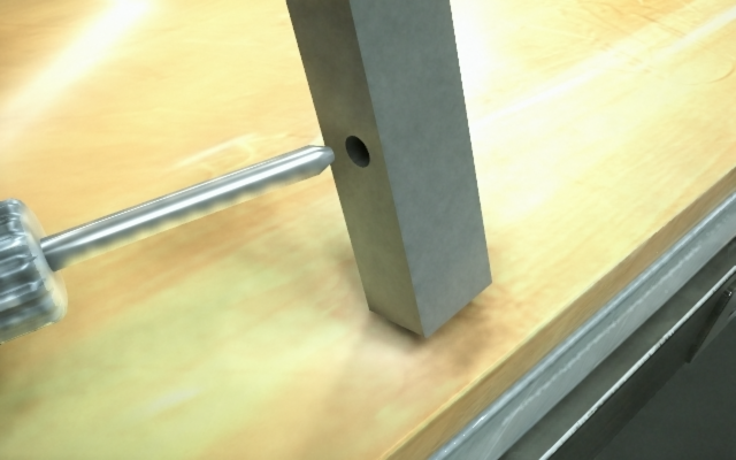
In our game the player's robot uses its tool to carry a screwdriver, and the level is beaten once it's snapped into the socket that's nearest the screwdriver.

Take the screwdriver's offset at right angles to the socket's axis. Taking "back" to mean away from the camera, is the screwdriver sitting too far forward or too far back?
too far forward
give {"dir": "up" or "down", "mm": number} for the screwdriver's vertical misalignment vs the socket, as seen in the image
{"dir": "up", "mm": 2.3}
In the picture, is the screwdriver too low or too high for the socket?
It's too high in the picture.
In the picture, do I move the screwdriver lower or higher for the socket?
Move it lower in the picture.
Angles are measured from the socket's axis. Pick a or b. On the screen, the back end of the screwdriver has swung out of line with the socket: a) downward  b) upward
b
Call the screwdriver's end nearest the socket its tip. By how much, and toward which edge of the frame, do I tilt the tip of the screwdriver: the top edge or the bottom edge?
10.3° toward the top edge
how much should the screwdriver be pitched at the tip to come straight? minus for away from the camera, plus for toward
-16.0°
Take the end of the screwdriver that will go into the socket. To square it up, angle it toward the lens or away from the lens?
Away from the lens
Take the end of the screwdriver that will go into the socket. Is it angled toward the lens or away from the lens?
Toward the lens
